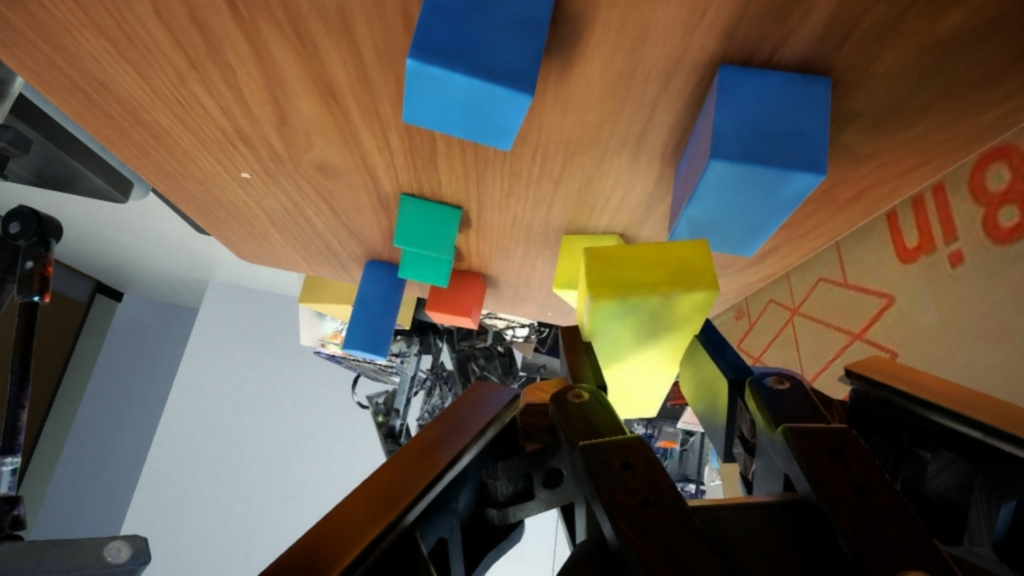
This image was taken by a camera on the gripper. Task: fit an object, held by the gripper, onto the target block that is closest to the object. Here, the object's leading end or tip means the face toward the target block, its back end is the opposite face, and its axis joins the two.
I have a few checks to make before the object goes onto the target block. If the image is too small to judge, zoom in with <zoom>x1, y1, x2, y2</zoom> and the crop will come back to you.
<zoom>380, 0, 940, 560</zoom>
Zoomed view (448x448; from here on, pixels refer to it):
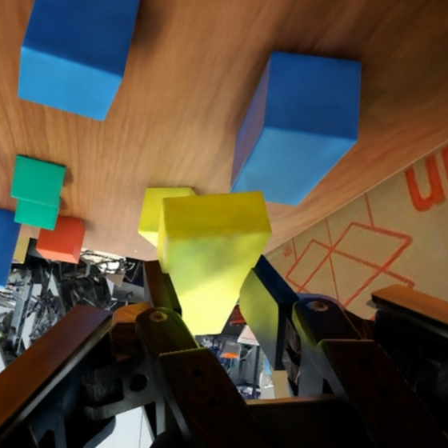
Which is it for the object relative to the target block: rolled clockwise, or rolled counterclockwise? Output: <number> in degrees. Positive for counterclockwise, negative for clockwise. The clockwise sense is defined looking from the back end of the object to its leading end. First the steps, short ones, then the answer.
Across its leading end, its midline runs from (154, 263) to (234, 257)
Matched to the target block, that would run from (154, 263) to (234, 258)
So it's rolled about 0°
So: 0
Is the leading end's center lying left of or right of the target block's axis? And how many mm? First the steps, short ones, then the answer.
Leading end at (194, 260), target block at (282, 173)
Gap along the axis ≈ 35.6 mm
Pushed straight on, it lands at (207, 172)
Its miss has a component of 74.6 px left
Scale that way ≈ 2.75 px/mm
Offset = 74.6 / 2.75 = 27.1 mm
So: Left, 27.1 mm
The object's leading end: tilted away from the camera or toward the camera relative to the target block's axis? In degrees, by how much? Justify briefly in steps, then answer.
If it were straight, the object would be seen about 76° from end-on
It's seen about 65° from end-on
Its back end leans 76 - 65 = 11° toward the camera, so its leading end points away from the camera
So: Away, 11 deg
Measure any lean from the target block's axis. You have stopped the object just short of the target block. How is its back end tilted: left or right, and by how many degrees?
Right, 16°
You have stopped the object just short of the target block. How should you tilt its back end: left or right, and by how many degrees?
Left, 16°
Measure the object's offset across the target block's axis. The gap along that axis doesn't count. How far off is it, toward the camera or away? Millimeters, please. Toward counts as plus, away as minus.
-5.4 mm
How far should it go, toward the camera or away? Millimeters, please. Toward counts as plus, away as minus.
+5.4 mm
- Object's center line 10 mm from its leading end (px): (198, 285)
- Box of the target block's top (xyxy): [227, 127, 360, 207]
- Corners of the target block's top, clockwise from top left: (263, 127), (360, 141), (297, 207), (227, 195)
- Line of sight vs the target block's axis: 65 deg
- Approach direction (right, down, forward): [0.19, -0.94, 0.27]
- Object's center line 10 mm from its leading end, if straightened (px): (190, 287)
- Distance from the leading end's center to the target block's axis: 27.7 mm
